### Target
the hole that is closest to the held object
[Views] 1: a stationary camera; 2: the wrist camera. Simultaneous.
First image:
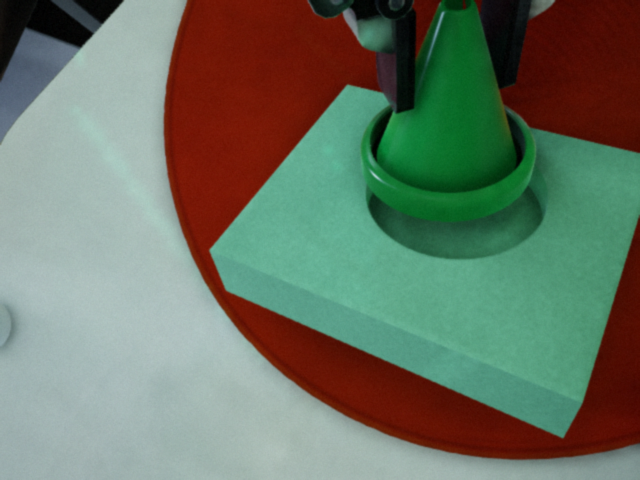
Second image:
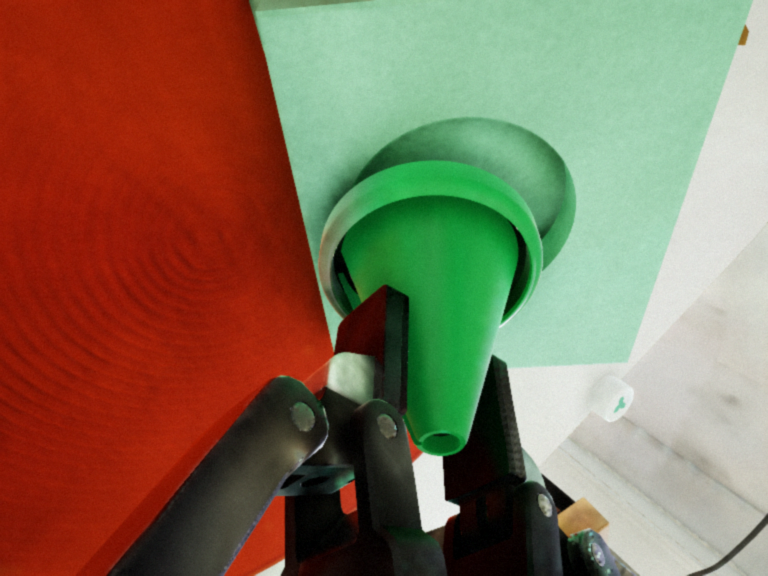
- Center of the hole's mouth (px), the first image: (454, 189)
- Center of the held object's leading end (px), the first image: (444, 160)
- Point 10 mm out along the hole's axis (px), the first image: (456, 171)
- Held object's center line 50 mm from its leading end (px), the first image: (453, 54)
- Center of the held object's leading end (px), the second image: (428, 255)
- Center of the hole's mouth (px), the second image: (459, 224)
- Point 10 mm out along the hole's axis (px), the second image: (462, 244)
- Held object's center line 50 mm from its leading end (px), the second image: (436, 378)
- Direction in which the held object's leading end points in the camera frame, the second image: [0.02, -0.68, 0.73]
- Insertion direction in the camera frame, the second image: [0.01, -0.68, 0.73]
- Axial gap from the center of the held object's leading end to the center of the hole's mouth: 4.3 mm
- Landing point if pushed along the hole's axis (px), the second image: (427, 247)
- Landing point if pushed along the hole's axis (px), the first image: (444, 168)

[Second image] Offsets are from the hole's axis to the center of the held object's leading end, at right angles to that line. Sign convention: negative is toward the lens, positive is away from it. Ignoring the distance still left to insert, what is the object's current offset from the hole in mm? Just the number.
7.7

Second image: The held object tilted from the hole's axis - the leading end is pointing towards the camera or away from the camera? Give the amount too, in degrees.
Away, 1 deg
